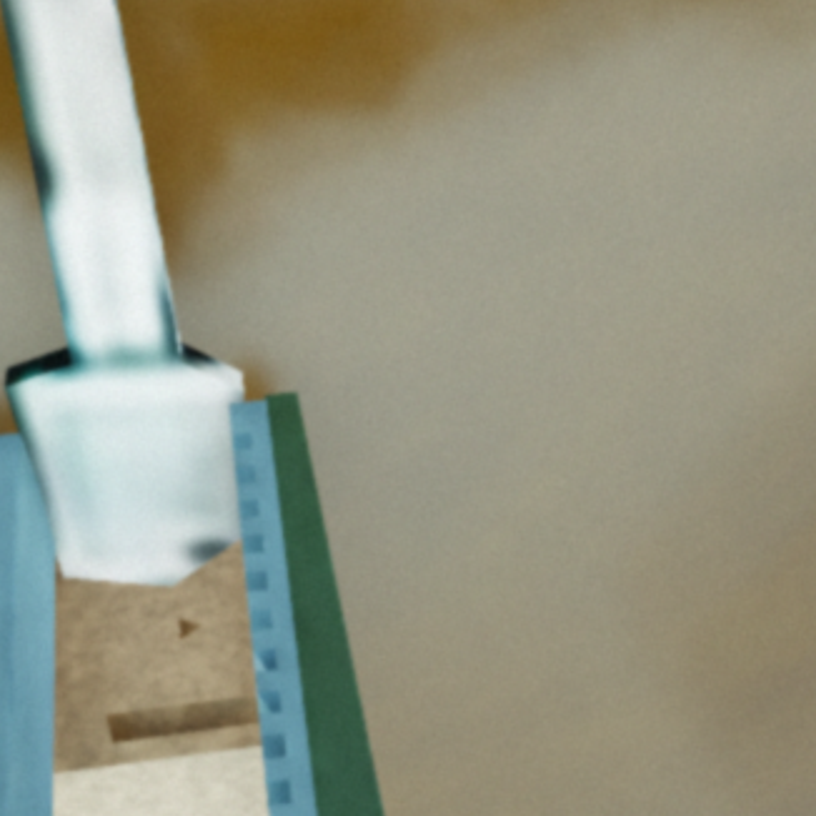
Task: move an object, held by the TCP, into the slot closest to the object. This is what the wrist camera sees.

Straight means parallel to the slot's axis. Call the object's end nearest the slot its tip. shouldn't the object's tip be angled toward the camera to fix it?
yes
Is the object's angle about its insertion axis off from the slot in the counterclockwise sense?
No.
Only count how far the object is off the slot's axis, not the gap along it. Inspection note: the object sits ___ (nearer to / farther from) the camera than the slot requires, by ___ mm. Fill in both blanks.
Nearer to, 2.8 mm
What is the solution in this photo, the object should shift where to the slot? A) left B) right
B
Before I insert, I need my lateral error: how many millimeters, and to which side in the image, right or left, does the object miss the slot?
1.5 mm, left
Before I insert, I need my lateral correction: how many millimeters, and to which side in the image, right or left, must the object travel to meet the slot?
1.5 mm, right
